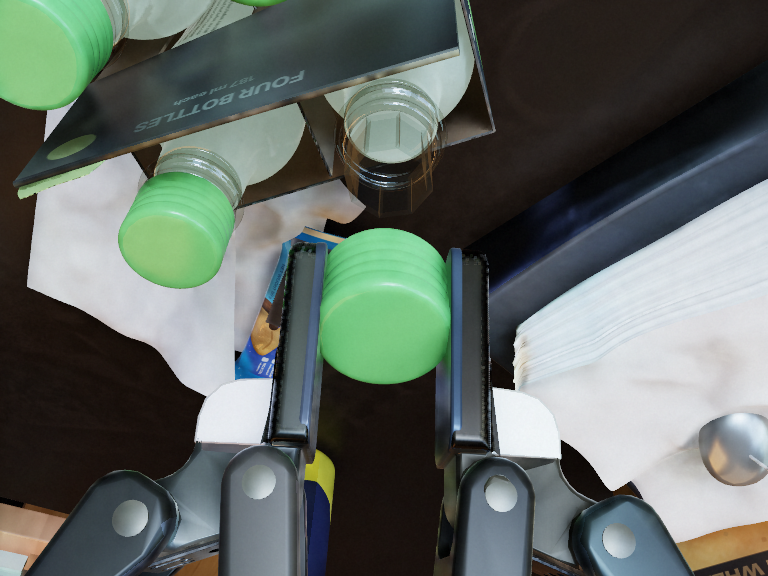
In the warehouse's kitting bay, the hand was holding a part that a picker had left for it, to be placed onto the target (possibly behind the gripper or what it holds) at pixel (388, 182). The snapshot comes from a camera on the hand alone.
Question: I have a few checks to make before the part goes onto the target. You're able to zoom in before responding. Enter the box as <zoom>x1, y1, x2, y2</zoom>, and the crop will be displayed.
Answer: <zoom>220, 90, 520, 390</zoom>
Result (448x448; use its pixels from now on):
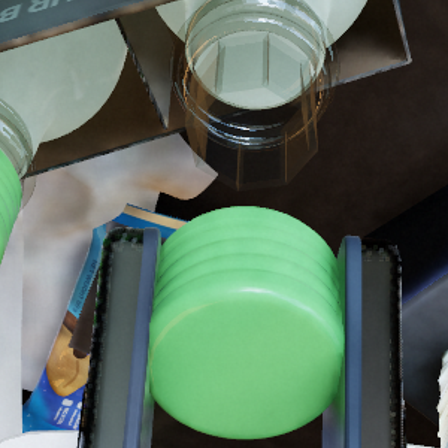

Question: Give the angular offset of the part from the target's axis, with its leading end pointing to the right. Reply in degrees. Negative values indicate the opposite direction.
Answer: -1

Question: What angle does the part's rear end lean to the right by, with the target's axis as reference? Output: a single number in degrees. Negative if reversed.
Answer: 1

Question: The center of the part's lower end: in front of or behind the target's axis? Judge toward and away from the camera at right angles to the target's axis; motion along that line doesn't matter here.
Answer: Behind

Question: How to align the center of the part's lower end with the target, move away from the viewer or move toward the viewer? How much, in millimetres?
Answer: Toward, 5 mm

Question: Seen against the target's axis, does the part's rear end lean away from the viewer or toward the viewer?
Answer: Toward

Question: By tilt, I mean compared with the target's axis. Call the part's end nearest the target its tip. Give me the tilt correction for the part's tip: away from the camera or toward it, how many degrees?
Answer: Toward the camera, 3°

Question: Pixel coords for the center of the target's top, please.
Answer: (251, 137)

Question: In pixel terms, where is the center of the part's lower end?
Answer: (245, 282)

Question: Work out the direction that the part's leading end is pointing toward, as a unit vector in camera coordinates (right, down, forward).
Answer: [0.01, -0.62, 0.78]

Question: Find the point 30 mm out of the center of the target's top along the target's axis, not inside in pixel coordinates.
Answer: (245, 265)

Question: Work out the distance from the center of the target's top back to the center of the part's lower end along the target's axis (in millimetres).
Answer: 28 mm

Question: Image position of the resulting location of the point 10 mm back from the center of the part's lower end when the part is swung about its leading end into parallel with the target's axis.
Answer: (243, 334)

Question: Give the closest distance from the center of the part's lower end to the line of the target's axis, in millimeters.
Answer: 5 mm
